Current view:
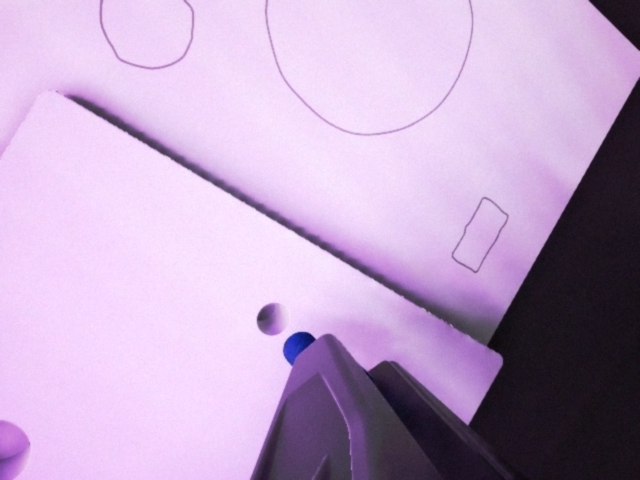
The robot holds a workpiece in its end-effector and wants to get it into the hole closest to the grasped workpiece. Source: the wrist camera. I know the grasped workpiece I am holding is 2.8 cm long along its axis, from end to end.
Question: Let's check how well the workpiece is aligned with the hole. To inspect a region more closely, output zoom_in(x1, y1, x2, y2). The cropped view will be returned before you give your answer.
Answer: zoom_in(210, 270, 320, 380)
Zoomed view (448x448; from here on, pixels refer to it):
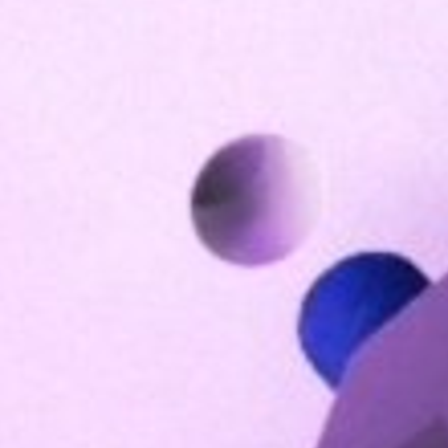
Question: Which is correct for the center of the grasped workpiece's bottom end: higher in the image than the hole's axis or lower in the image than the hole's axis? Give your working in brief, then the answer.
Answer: Leading end at [363, 315], hole at [259, 200]
Gap along the axis ≈ 26.3 mm
Pushed straight in, it lands at [237, 184]
Its miss has a component of 18.6 px toward the top of the picture
Scale that way ≈ 14.78 px/mm
Offset = 18.6 / 14.78 = 1.3 mm
=> Higher
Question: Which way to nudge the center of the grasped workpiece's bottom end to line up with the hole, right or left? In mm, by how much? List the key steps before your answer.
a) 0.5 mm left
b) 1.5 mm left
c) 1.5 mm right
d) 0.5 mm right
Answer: Leading end at [363, 315], hole at [259, 200]
Gap along the axis ≈ 26.3 mm
Pushed straight in, it lands at [237, 184]
Its miss has a component of 22.3 px left
Scale that way ≈ 14.91 px/mm
Offset = 22.3 / 14.91 = 1.5 mm
=> c
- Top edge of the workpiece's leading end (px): [363, 246]
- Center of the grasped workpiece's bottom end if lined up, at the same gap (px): [389, 334]
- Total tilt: 0°
